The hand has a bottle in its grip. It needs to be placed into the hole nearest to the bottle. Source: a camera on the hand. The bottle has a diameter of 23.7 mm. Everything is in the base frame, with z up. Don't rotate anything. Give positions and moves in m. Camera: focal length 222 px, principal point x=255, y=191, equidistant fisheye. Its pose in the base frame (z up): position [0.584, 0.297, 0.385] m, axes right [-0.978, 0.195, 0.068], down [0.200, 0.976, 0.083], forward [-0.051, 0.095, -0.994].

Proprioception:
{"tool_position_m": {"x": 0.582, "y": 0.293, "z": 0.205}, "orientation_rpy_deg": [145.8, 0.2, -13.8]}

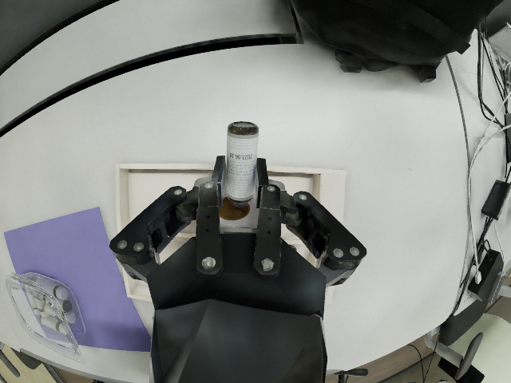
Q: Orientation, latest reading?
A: [145.8, 0.2, -13.8]

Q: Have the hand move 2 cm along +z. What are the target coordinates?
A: {"x": 0.582, "y": 0.293, "z": 0.225}
